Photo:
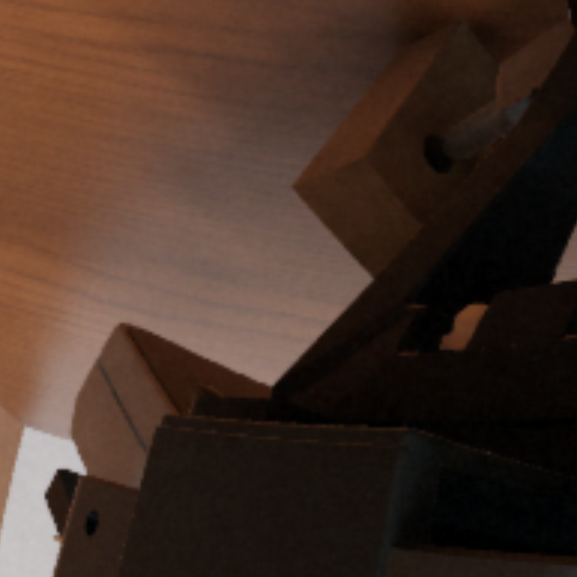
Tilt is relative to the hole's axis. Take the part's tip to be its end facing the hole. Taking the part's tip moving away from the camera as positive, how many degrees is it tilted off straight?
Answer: -7°
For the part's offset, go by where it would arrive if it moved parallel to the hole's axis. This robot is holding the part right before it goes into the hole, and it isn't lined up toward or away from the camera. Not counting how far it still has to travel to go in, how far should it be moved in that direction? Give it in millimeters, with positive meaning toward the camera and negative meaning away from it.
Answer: +1.6 mm
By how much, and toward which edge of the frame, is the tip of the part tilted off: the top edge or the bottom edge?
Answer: 9° toward the bottom edge
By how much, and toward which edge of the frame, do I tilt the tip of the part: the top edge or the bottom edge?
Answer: 9° toward the top edge
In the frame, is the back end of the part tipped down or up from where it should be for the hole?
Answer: up
